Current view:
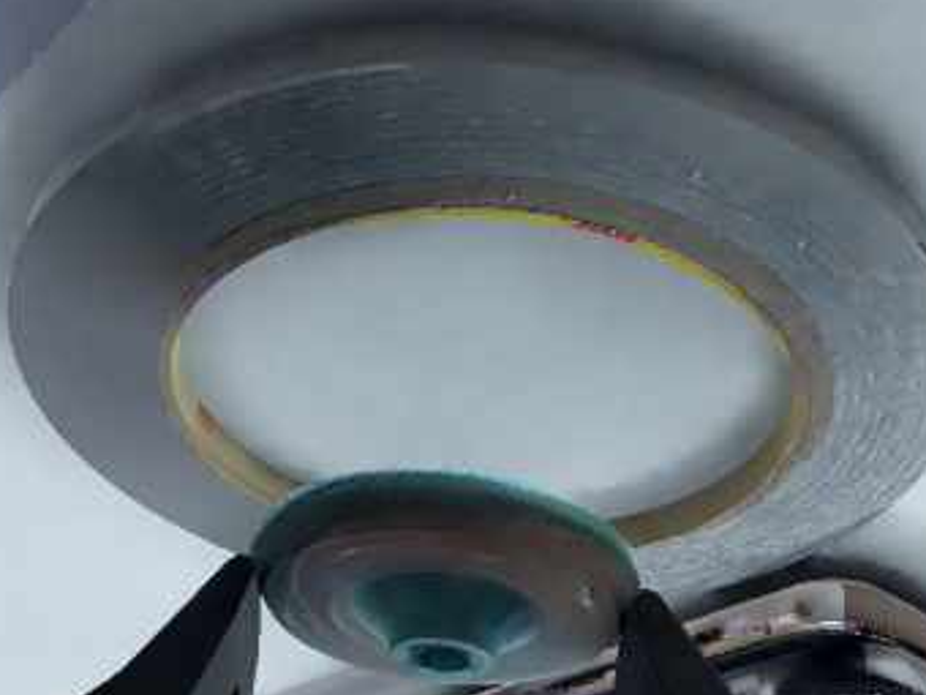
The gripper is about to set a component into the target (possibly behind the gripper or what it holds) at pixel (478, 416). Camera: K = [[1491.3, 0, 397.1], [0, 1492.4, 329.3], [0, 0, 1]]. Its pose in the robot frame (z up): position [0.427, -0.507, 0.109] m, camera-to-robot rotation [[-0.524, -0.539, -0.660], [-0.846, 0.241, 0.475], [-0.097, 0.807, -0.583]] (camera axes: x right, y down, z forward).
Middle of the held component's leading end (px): x=446, y=548
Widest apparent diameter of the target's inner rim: 630 px
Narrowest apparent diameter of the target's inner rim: 342 px
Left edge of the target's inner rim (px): x=171, y=390
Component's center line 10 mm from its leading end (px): x=438, y=630
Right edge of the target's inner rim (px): x=792, y=443
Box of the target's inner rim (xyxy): [169, 214, 798, 561]
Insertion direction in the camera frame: [0.10, -0.81, 0.58]
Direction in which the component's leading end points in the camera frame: [0.10, -0.81, 0.58]
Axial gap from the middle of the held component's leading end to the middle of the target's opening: 24 mm
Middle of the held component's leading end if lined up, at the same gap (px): x=465, y=584
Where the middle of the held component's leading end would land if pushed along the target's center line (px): x=461, y=377

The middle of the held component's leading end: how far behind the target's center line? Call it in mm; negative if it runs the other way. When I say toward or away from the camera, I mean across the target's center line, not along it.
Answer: -9

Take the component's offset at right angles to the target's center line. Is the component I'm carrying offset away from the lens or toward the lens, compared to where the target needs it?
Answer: It's offset toward the lens.

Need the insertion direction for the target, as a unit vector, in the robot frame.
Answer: [0.00, 0.00, -1.00]

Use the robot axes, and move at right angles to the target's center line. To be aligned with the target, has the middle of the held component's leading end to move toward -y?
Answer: No

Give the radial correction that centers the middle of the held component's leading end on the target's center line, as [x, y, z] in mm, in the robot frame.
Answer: [-8.6, 2.4, 0.0]

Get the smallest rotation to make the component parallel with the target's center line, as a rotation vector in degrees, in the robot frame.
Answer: [1, 0, 0]
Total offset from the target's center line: 9 mm
